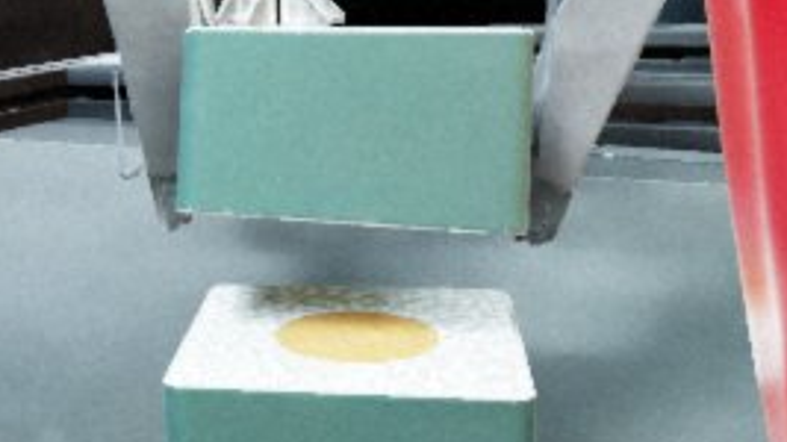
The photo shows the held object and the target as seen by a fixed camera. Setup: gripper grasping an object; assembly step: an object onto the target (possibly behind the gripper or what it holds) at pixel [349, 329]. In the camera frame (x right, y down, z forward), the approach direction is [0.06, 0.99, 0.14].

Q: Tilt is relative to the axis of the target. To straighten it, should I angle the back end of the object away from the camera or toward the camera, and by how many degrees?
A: Toward the camera, 11 degrees
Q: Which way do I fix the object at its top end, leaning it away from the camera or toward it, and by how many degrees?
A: Toward the camera, 11°
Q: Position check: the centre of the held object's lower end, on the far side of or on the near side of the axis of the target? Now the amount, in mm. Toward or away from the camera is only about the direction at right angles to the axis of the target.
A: 12.5 mm to the far side
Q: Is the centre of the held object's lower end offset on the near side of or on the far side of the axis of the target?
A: far side
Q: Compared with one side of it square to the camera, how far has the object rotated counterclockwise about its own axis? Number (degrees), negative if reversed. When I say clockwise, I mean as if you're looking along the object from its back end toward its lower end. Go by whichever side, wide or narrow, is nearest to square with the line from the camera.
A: -1
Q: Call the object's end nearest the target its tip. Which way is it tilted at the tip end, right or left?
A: left
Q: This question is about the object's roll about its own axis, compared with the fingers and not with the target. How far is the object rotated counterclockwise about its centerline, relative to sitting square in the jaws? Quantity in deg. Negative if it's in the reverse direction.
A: 0
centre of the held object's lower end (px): (348, 219)
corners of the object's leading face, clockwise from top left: (172, 212), (215, 205), (497, 224), (529, 238)
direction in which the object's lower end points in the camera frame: [-0.06, 1.00, -0.02]
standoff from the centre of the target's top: 9.9 mm
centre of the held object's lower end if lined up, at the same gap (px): (347, 243)
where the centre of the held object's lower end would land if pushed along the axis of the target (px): (350, 298)
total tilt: 12°
